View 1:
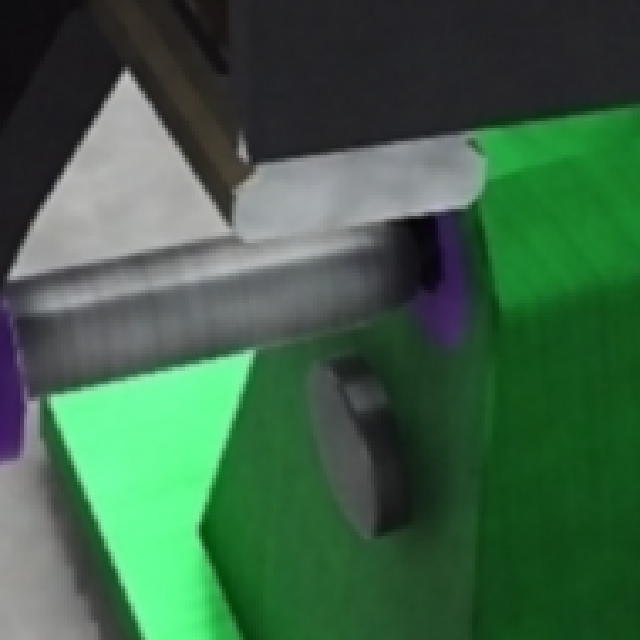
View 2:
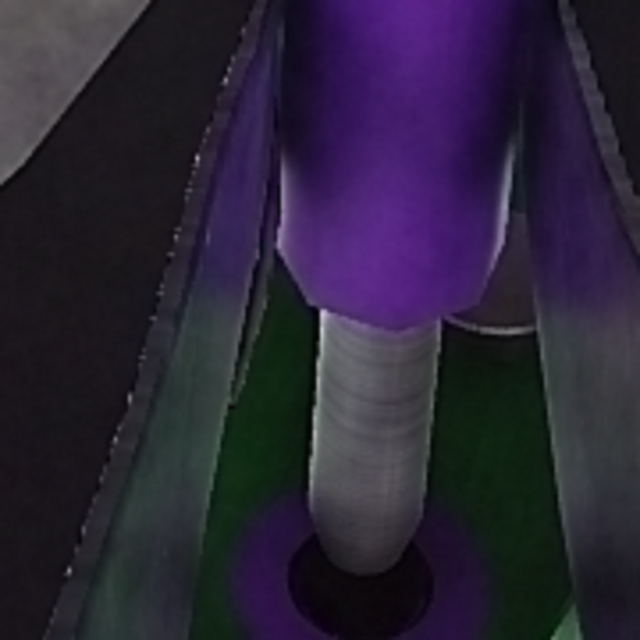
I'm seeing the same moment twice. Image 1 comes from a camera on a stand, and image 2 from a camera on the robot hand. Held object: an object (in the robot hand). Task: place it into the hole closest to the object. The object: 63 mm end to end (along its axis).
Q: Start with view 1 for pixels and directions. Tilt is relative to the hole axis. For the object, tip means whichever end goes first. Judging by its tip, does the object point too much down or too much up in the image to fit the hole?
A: down

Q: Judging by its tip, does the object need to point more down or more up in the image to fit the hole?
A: up

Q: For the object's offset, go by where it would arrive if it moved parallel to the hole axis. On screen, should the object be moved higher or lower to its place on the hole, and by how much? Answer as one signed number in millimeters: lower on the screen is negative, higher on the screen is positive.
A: +2.1 mm

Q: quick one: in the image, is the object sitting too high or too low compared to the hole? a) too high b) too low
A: b

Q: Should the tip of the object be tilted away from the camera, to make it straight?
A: No

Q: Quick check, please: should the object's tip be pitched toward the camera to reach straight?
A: Yes
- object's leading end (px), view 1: (406, 256)
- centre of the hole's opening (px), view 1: (415, 221)
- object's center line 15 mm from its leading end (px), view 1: (197, 301)
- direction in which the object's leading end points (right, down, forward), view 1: [0.89, -0.23, 0.39]
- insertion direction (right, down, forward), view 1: [0.90, -0.31, 0.32]
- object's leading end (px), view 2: (362, 540)
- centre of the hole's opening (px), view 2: (360, 582)
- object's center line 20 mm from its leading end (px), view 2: (379, 341)
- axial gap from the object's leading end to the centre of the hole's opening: 0.8 mm
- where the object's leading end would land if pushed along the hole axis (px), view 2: (361, 549)
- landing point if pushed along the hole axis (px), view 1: (417, 252)
